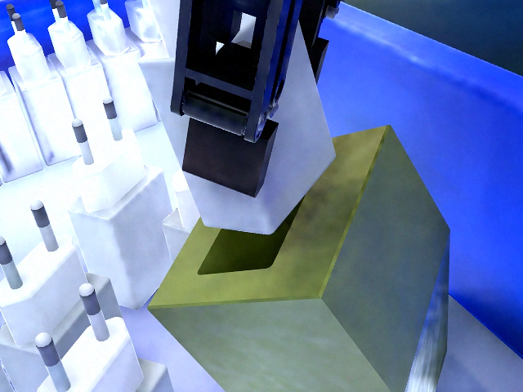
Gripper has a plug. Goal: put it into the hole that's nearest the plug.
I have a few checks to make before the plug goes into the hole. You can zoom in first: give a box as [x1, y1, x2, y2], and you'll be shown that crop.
[140, 0, 460, 320]
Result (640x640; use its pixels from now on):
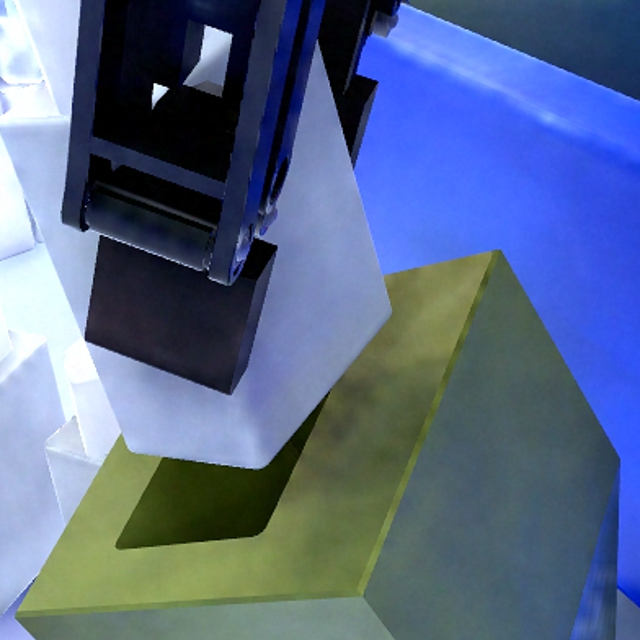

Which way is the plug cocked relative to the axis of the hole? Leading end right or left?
Left

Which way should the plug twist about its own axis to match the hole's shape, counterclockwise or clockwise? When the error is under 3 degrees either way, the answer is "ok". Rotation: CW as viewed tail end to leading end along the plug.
Counterclockwise

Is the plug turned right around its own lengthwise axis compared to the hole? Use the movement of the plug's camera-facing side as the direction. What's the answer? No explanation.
No

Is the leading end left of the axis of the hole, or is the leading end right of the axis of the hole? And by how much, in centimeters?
0.72 cm right

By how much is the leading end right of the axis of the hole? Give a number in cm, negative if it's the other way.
+0.72

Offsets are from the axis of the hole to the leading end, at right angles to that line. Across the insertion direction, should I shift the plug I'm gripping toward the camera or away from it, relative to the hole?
I should shift it away from the camera.
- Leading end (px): [264, 382]
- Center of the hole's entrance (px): [239, 434]
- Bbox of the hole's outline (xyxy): [111, 322, 362, 550]
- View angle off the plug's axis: 60 degrees
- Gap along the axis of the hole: 0.93 cm
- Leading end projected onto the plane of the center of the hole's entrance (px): [298, 429]
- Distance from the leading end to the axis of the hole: 1.12 cm
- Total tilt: 15 degrees
